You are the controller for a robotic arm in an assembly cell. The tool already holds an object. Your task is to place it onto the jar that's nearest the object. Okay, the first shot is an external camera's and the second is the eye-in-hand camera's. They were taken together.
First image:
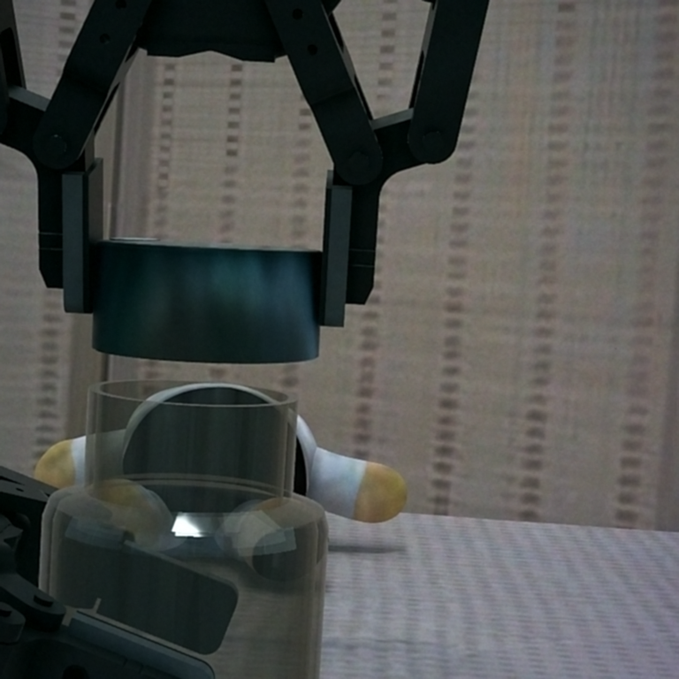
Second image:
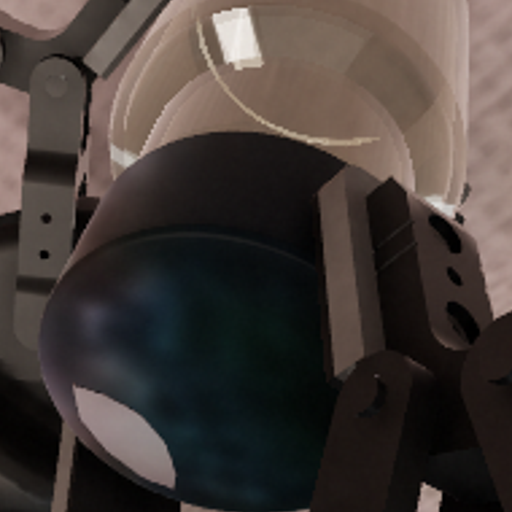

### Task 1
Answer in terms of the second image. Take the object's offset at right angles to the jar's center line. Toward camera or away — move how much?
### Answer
2.5 mm away from the camera.
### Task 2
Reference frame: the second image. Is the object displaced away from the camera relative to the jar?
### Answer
No
